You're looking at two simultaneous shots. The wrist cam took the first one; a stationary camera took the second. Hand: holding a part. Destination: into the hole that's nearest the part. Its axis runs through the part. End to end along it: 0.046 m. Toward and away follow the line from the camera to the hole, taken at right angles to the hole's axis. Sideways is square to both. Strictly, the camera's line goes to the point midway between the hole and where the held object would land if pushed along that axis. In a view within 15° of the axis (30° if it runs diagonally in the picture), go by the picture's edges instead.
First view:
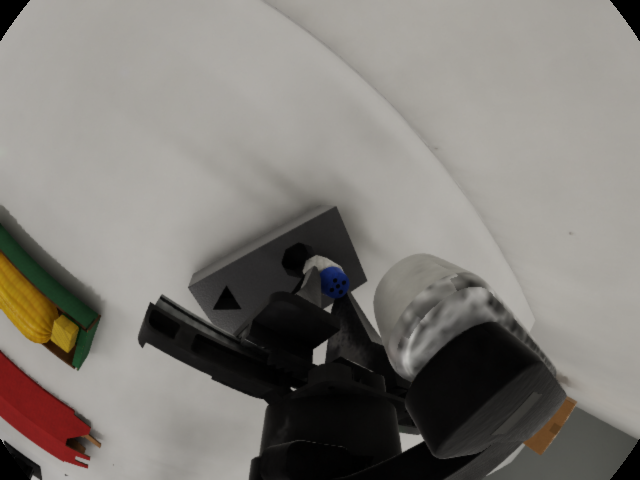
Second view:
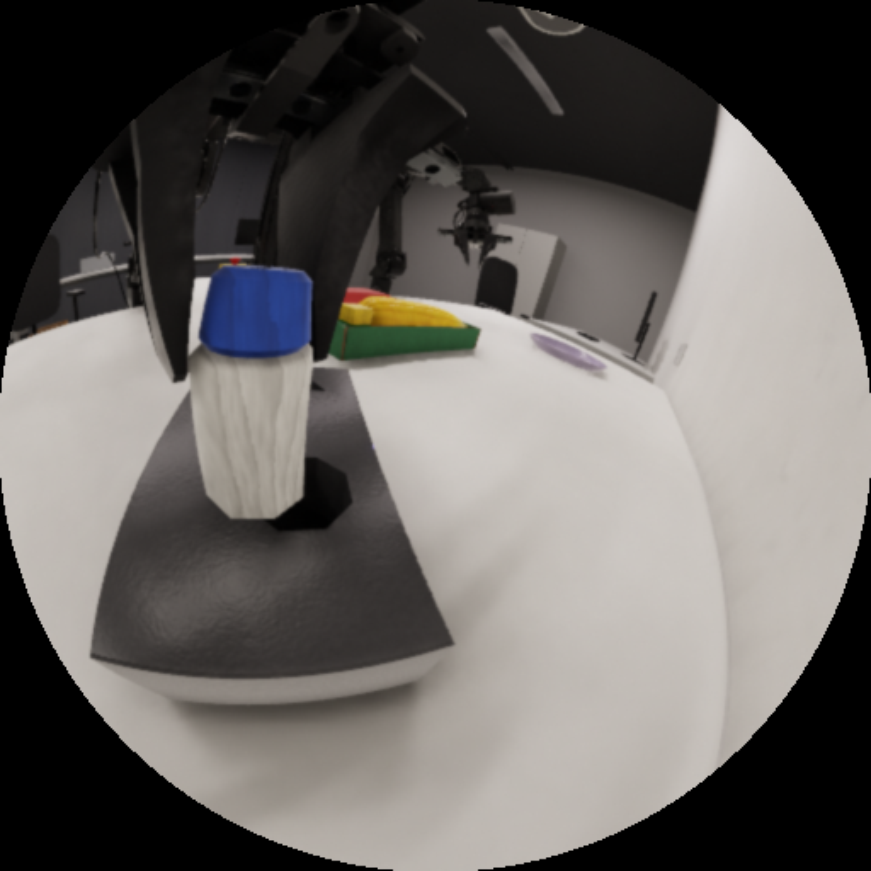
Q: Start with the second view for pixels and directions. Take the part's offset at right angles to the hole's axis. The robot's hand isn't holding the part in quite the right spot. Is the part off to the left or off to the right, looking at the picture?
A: It's off to the left.
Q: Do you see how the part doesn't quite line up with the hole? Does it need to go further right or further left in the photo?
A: It needs to go further right.
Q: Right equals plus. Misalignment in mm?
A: -11 mm
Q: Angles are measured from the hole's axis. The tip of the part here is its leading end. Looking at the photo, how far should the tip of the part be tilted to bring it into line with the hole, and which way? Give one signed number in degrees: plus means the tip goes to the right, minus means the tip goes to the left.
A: 3°
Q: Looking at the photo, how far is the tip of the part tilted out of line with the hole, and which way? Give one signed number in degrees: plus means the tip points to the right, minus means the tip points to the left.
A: -3°
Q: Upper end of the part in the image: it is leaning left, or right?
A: right
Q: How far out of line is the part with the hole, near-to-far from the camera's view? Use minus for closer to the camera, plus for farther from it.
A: -7 mm
